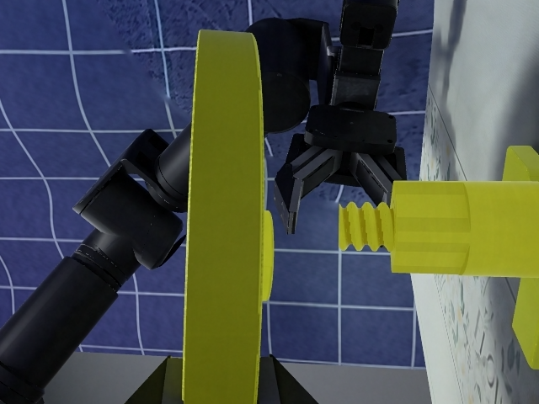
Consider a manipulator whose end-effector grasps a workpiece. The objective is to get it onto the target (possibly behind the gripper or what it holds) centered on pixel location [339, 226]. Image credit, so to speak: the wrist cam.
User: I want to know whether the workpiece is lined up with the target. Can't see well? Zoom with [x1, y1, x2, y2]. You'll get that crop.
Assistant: [150, 190, 350, 390]
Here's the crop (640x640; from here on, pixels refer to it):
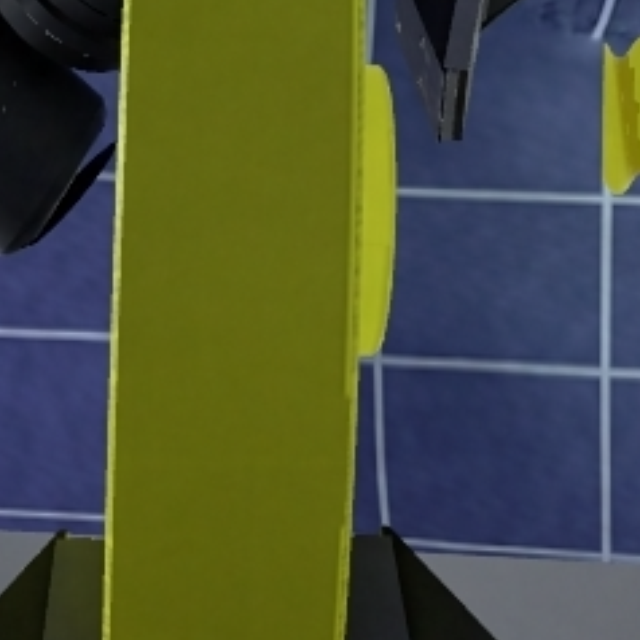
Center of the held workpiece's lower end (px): (377, 209)
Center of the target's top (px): (604, 116)
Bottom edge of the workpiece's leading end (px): (374, 354)
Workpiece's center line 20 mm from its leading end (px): (238, 206)
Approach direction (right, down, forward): [0.99, 0.01, -0.14]
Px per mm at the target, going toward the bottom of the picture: 7.2
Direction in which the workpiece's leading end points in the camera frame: [0.99, 0.03, 0.12]
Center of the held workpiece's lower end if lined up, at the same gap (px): (377, 112)
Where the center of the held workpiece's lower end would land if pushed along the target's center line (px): (603, 214)
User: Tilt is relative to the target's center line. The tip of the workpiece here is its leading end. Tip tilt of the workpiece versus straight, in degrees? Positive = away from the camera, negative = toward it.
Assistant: +15°
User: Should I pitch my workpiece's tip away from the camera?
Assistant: No.
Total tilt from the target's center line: 15°
